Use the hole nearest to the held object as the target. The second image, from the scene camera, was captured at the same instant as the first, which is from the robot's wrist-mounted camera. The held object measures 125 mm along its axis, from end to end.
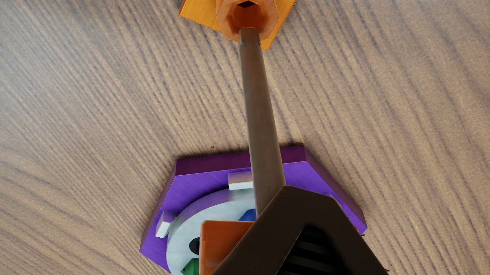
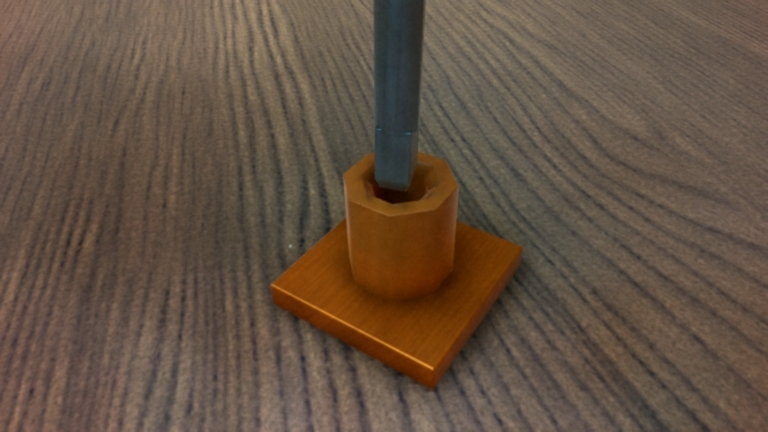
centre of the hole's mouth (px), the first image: [247, 17]
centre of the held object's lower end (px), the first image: [247, 33]
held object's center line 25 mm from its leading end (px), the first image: [251, 62]
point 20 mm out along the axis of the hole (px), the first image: [249, 39]
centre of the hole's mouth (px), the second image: [399, 179]
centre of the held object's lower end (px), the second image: [396, 182]
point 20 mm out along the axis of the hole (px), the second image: [399, 104]
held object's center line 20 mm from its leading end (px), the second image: [397, 104]
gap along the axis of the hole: 3.2 mm
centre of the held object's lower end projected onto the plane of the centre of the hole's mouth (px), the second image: [396, 193]
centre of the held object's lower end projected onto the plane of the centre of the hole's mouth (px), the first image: [247, 29]
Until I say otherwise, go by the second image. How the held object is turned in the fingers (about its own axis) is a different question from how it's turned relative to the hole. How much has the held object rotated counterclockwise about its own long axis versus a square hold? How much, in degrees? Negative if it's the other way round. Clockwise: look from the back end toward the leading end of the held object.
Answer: 9
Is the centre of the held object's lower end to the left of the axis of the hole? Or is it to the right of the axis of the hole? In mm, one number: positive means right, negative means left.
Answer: -0.9
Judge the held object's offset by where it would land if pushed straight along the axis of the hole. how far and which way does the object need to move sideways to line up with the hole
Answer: 0.9 mm right
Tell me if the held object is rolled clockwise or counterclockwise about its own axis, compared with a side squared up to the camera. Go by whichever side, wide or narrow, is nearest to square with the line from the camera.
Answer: clockwise
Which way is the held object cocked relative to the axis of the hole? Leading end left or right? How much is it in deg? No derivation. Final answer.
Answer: left, 1°
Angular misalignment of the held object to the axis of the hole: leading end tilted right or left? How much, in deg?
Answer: left, 1°
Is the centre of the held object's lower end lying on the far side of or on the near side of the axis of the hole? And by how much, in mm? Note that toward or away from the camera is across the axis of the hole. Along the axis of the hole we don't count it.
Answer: near side, 5.6 mm
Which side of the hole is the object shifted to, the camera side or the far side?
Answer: The camera side, 5.6 mm.
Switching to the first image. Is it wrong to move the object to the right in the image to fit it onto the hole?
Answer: No
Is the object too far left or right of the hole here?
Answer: left
